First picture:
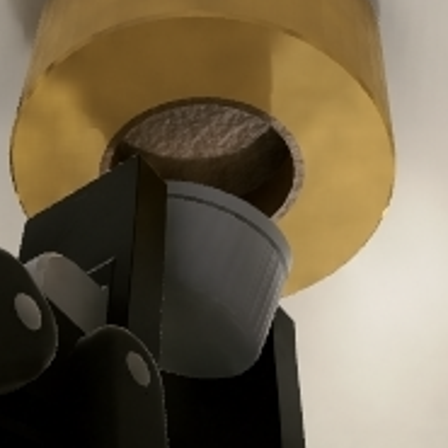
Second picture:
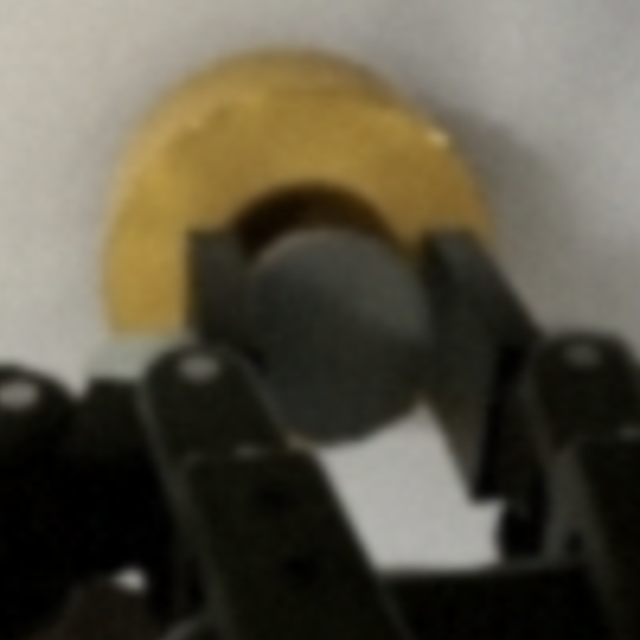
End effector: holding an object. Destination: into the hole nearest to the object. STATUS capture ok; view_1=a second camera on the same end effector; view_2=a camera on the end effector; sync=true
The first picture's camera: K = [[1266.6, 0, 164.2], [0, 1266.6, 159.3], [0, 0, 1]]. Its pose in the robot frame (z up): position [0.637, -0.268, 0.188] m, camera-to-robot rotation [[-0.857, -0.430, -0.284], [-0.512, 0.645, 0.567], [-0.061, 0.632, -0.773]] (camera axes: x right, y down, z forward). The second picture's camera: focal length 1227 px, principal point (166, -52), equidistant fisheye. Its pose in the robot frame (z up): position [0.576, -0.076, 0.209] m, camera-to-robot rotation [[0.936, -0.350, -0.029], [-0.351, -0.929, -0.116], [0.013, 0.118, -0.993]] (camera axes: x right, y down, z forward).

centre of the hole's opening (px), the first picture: (200, 176)
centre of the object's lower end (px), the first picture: (200, 240)
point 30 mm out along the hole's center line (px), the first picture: (192, 311)
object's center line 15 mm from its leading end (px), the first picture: (166, 321)
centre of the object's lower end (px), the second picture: (319, 330)
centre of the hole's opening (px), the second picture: (303, 282)
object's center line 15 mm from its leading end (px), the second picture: (336, 338)
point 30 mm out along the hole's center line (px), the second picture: (330, 367)
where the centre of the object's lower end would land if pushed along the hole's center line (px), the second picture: (305, 288)
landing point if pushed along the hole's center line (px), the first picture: (203, 172)

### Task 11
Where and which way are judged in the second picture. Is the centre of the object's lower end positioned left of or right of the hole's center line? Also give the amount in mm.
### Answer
0 mm

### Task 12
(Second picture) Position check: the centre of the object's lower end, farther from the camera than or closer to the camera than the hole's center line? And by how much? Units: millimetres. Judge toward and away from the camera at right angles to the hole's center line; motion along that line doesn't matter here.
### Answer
farther, 1 mm

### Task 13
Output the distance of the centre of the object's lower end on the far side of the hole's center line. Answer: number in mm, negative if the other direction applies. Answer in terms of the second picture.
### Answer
1

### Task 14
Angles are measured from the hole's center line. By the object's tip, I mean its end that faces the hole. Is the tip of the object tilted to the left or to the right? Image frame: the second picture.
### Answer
The tip is tilted to the left.

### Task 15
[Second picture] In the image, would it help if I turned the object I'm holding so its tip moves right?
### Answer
Yes

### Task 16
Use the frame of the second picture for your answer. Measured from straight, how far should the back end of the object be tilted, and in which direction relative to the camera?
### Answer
19°, away from the camera

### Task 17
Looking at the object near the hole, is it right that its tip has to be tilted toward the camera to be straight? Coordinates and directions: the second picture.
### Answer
Yes
